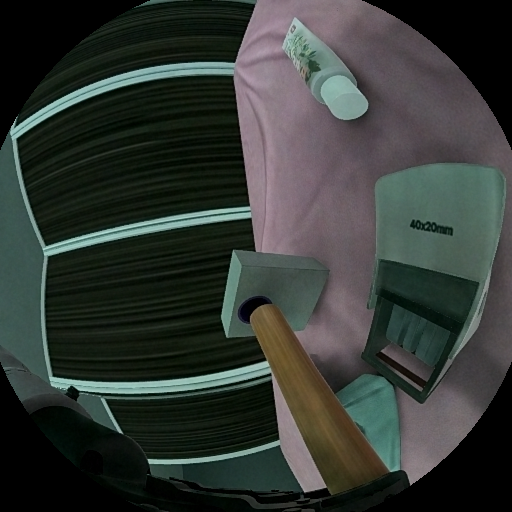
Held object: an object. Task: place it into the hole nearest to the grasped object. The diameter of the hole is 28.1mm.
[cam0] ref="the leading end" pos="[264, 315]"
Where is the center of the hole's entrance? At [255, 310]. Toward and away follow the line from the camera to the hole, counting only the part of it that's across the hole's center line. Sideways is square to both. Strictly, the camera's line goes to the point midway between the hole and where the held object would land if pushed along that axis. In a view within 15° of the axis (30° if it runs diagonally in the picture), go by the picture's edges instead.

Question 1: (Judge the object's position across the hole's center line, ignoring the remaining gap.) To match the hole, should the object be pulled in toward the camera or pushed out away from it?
Pushed out
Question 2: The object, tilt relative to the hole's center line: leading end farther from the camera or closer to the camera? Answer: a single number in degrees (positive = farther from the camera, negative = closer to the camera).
1
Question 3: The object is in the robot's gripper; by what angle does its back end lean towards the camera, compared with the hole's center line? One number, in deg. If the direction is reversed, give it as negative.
1
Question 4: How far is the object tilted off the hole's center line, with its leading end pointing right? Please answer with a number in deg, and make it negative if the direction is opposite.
1
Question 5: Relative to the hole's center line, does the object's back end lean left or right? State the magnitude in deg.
1 deg left
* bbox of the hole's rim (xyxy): [240, 297, 270, 322]
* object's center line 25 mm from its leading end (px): [276, 336]
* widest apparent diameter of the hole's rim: 32 px
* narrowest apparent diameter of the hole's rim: 22 px
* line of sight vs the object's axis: 47 deg
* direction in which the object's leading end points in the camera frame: [-0.29, -0.40, 0.87]
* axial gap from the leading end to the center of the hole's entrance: 12.3 mm
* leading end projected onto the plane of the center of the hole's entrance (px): [260, 306]
